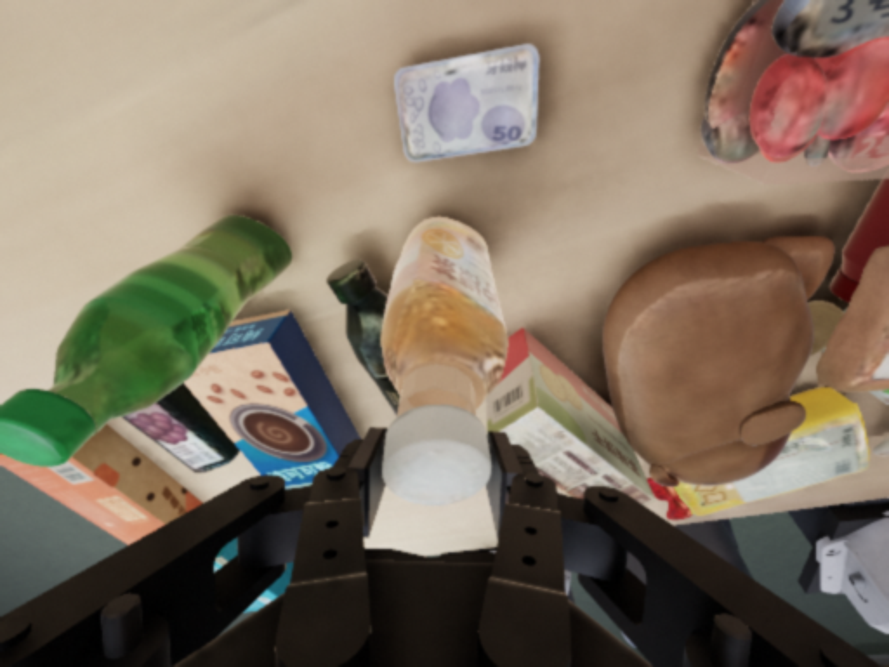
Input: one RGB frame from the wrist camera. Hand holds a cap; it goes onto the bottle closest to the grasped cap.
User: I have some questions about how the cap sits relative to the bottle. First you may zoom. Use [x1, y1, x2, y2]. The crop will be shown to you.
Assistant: [340, 350, 530, 540]
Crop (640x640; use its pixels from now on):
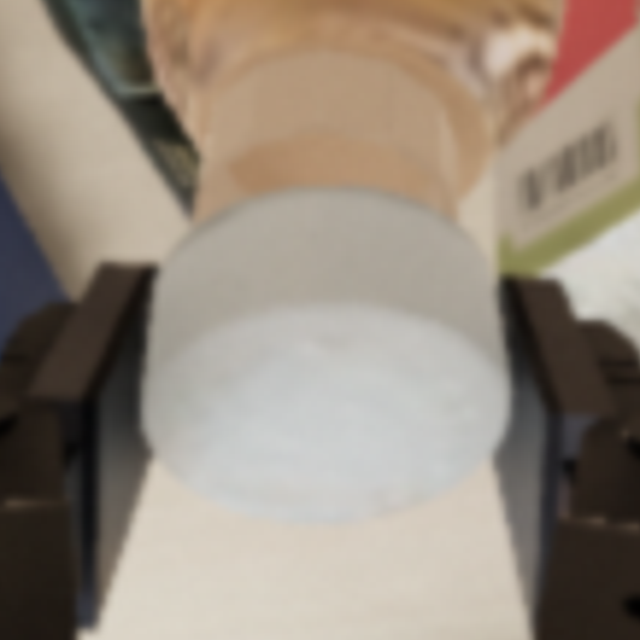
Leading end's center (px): [323, 298]
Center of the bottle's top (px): [325, 220]
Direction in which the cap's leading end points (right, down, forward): [-0.04, -0.59, 0.81]
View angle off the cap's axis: 51 degrees
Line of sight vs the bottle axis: 47 degrees
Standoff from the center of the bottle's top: 15 mm
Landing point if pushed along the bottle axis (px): [330, 201]
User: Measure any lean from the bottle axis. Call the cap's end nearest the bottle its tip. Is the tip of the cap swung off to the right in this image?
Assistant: No.
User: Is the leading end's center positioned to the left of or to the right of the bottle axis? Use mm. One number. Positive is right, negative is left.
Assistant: 1
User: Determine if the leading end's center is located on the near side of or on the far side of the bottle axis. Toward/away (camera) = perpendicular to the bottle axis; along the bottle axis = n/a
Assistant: Near side
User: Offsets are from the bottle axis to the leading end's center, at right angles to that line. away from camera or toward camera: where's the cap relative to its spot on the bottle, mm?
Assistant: toward camera, 4 mm
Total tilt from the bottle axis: 5 degrees
